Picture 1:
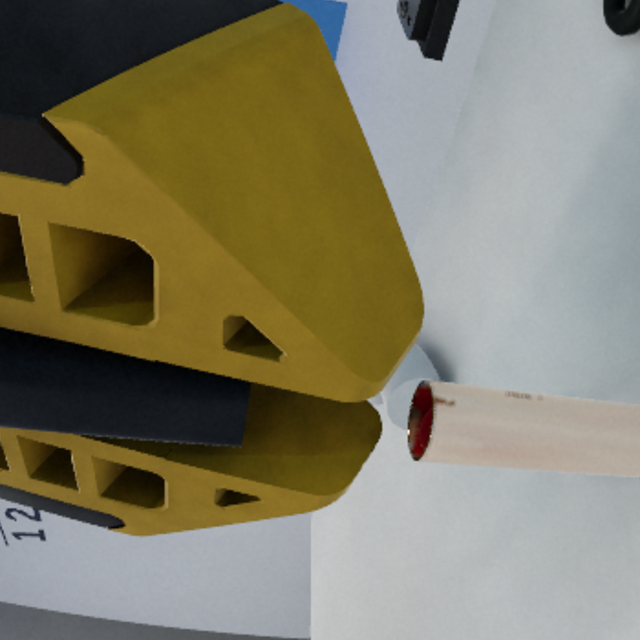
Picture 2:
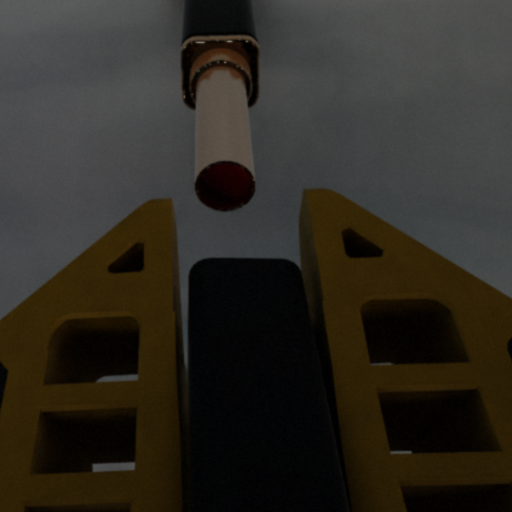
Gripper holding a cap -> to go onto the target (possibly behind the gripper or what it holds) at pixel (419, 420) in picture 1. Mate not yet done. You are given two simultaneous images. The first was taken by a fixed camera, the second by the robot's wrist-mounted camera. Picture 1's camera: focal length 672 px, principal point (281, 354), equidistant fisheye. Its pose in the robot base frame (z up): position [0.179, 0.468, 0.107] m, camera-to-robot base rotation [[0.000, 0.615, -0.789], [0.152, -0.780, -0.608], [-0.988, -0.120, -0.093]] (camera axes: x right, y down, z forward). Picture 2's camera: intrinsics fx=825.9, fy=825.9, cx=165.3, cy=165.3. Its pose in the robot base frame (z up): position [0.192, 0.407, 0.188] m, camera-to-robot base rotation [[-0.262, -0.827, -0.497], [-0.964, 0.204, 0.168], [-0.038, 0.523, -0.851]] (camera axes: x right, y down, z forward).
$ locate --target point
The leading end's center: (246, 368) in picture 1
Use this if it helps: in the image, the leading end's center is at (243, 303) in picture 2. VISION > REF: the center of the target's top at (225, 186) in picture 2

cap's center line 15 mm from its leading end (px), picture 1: (116, 359)
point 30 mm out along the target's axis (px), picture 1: (147, 389)
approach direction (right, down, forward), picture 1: [0.99, 0.12, 0.09]
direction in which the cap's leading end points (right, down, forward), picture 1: [0.99, 0.08, 0.11]
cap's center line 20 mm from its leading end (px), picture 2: (254, 415)
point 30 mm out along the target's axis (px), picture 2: (230, 324)
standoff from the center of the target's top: 19.4 mm
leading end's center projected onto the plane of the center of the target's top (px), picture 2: (238, 219)
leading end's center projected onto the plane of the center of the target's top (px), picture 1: (409, 388)

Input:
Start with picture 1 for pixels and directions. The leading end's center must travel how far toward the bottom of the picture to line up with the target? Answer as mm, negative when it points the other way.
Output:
+3.6

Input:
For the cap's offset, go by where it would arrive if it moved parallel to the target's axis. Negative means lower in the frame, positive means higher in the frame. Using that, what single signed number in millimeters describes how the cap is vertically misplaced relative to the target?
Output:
+3.6 mm

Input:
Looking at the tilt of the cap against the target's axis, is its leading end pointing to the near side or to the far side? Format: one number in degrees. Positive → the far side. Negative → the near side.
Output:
+0.7

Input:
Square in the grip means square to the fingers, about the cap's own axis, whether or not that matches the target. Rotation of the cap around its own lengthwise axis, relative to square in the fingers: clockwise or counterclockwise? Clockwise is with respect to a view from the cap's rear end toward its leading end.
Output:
clockwise

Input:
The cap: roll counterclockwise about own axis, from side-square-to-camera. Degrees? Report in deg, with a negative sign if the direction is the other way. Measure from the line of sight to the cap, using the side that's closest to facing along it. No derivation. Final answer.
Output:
+35.7

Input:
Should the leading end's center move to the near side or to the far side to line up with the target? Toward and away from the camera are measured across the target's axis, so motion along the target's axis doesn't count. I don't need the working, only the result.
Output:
near side

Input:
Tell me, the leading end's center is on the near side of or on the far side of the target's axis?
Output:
far side

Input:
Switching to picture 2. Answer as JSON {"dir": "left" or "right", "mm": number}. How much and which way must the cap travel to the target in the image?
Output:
{"dir": "left", "mm": 1.7}
